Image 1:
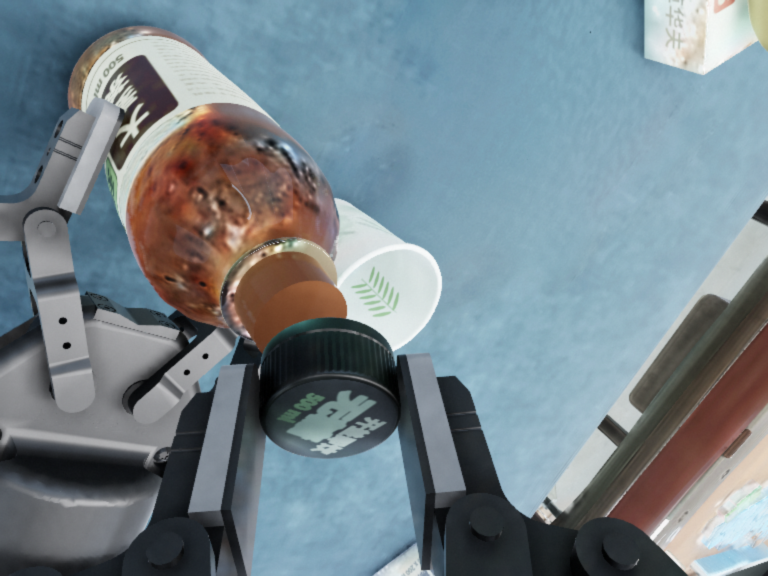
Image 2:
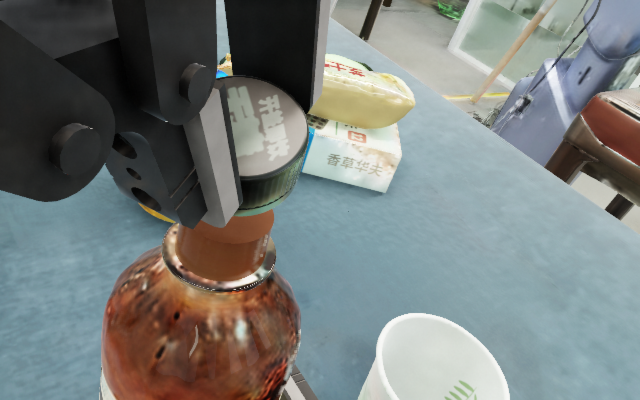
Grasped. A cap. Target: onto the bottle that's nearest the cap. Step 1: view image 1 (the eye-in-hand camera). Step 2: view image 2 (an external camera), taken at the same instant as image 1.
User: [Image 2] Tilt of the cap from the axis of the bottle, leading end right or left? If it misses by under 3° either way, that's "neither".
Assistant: Right

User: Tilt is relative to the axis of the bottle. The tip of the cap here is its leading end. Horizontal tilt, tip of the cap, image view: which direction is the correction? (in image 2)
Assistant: Left

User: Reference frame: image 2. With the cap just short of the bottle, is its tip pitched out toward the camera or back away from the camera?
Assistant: Back away from the camera

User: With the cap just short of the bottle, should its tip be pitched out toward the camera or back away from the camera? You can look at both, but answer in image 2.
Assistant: Out toward the camera

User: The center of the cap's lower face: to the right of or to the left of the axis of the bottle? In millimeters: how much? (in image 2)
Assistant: 0 mm
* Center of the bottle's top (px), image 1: [302, 323]
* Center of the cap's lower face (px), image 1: [328, 364]
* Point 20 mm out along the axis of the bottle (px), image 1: [333, 373]
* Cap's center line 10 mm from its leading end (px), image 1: [329, 398]
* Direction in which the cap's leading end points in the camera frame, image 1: [-0.09, -0.66, 0.75]
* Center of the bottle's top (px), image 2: [229, 211]
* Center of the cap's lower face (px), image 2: [239, 162]
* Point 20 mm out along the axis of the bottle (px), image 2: [240, 151]
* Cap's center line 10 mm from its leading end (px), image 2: [240, 139]
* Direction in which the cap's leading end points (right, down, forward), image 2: [-0.18, 0.48, 0.86]
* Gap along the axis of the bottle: 16 mm
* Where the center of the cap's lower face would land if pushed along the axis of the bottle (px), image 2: [230, 211]
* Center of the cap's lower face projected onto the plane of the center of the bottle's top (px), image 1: [302, 324]
